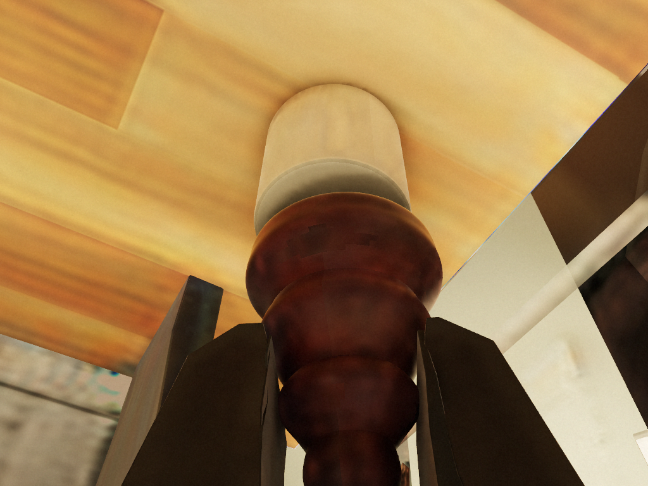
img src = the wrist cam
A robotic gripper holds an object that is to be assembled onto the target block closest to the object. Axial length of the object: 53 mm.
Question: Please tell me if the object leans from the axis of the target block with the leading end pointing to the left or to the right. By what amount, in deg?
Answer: left, 1°
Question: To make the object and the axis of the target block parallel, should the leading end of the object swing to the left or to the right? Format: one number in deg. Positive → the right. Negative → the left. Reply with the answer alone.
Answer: 1
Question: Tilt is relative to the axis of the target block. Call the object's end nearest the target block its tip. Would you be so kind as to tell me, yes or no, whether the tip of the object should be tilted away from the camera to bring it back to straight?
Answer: Yes
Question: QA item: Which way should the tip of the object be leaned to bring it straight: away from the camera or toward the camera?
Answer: The tip should be leaned 7° away from the camera.
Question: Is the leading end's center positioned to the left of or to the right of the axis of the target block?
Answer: right
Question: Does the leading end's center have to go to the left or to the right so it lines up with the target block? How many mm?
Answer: left, 2 mm
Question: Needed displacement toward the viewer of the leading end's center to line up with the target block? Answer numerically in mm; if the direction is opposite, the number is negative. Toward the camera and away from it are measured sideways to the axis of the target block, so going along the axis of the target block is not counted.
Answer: 3
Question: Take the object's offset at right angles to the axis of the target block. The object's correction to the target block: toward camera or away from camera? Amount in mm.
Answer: Toward camera, 3 mm.
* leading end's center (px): [342, 249]
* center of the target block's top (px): [332, 228]
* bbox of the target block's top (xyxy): [253, 159, 412, 286]
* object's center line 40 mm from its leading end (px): [351, 463]
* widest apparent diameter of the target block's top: 159 px
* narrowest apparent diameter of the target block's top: 126 px
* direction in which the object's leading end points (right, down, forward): [-0.01, -0.72, 0.70]
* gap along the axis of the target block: 2 mm
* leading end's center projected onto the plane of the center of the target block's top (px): [342, 242]
